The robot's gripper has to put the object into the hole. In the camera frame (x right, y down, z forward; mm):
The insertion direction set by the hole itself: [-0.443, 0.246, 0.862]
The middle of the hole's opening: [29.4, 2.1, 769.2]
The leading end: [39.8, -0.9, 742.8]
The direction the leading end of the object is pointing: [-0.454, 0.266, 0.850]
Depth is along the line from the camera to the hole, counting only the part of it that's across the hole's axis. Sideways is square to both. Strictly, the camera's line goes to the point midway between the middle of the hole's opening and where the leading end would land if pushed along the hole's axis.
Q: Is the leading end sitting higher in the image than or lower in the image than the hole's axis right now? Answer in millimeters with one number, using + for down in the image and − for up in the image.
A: 2.6

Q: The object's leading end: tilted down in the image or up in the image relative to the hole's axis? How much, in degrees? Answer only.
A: 1 degree down

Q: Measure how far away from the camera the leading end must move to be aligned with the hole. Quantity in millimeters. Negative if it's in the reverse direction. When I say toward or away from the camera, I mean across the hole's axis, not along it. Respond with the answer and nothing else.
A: 4.2

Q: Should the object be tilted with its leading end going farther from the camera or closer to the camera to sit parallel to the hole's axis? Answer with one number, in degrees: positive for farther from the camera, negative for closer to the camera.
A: 1
